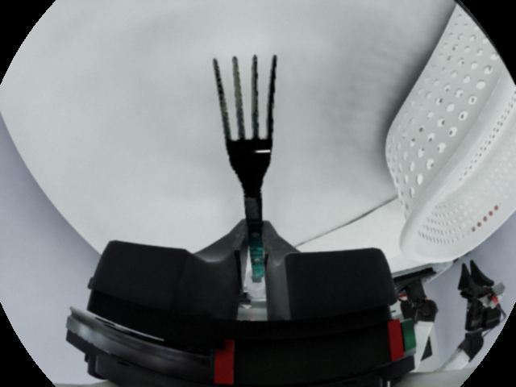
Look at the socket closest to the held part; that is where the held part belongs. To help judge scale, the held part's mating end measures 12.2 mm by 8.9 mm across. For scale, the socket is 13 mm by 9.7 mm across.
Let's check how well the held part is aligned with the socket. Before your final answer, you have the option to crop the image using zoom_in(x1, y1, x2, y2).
zoom_in(220, 230, 320, 330)
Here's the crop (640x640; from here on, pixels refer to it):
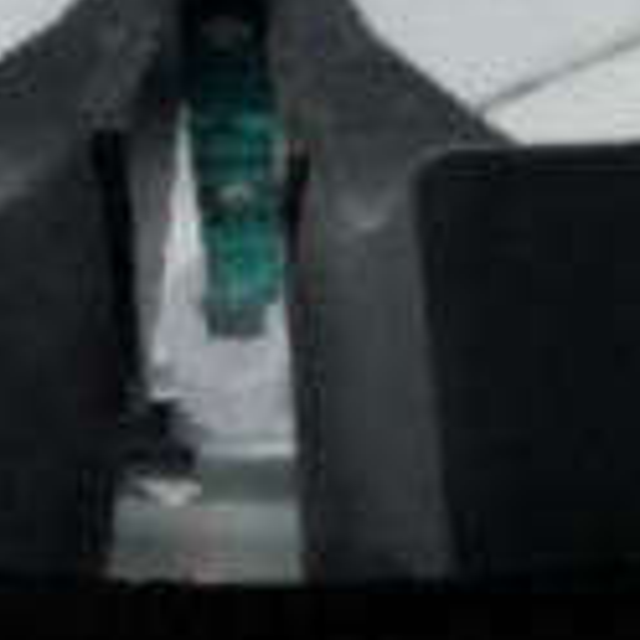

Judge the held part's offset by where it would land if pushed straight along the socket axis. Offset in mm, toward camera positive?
4 mm

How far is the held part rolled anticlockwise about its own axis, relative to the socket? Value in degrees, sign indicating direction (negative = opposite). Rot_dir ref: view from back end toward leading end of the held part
1.2

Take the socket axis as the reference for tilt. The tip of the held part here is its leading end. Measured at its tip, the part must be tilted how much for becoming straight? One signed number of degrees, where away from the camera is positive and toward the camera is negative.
-2.3°

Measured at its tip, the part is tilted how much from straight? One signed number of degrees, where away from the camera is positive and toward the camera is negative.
+2.3°

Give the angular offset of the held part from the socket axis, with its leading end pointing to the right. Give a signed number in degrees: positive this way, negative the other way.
-0.5

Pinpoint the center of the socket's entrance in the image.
(231, 314)

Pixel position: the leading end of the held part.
(243, 291)

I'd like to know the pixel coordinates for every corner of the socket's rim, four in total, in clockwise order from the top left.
(198, 295), (261, 291), (264, 334), (200, 338)

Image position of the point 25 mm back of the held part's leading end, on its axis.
(240, 244)

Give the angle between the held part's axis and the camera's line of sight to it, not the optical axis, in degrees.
18.7

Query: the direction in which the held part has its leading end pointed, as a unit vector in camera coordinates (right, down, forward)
[0.03, 0.68, 0.73]

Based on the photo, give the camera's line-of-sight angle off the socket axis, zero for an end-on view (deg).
19.9

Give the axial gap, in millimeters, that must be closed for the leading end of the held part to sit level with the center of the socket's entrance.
Can't tell exactly at this size: about 20 to 47 mm. A closer look would settle it.

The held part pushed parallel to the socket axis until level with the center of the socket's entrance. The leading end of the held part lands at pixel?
(248, 330)

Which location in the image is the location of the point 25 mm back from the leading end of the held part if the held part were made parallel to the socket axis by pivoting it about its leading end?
(238, 239)

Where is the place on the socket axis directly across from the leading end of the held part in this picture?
(225, 273)
